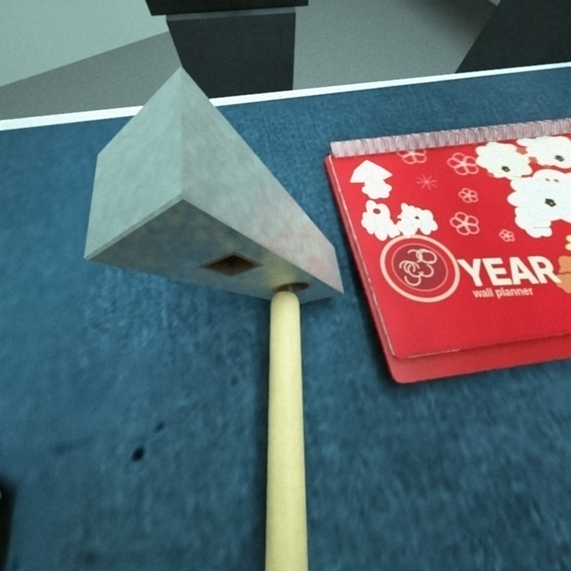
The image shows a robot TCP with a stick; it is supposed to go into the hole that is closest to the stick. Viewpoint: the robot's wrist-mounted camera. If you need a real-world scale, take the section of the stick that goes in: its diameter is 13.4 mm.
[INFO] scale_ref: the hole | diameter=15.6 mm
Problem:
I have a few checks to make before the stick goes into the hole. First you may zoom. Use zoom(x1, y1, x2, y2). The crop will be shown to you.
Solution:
zoom(220, 260, 360, 400)
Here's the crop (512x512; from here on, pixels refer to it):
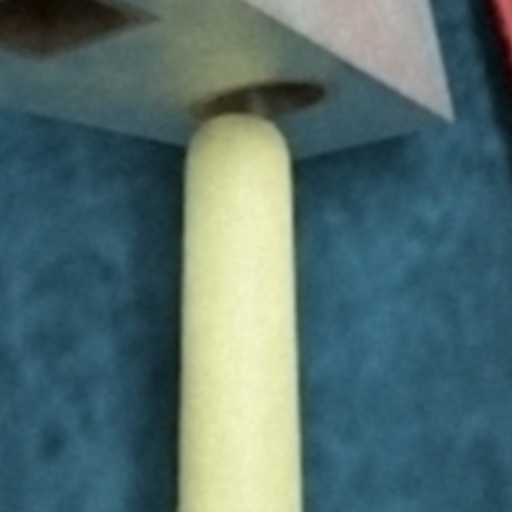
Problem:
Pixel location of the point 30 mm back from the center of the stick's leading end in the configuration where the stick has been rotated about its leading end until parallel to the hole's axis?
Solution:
(271, 358)
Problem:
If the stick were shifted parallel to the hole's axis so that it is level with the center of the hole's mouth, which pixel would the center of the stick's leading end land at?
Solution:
(237, 116)
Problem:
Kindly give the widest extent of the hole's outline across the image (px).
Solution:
127 px
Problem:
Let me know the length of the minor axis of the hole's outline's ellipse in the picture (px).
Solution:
32 px
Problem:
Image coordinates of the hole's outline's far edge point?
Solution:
(265, 116)
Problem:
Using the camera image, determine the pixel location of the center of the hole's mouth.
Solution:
(264, 101)
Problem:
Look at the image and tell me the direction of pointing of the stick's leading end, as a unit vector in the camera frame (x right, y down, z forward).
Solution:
[-0.01, -0.96, 0.27]
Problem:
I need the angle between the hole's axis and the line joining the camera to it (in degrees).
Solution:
75°
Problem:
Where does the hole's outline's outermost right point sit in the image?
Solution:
(327, 92)
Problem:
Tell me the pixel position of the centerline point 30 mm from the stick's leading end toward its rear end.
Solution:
(239, 360)
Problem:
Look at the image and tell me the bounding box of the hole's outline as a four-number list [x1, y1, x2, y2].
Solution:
[201, 82, 327, 119]
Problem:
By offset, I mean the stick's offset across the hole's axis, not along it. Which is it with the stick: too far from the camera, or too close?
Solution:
Too far from the camera, 5 mm.
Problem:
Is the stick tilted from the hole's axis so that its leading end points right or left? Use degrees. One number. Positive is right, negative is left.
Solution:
7
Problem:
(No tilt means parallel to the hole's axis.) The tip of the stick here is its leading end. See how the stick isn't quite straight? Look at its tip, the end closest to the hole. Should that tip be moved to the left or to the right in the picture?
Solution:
Left
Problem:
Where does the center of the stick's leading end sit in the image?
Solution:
(237, 117)
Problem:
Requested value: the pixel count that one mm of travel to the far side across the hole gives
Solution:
2.1
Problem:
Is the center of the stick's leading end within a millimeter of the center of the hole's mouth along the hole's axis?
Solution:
Yes
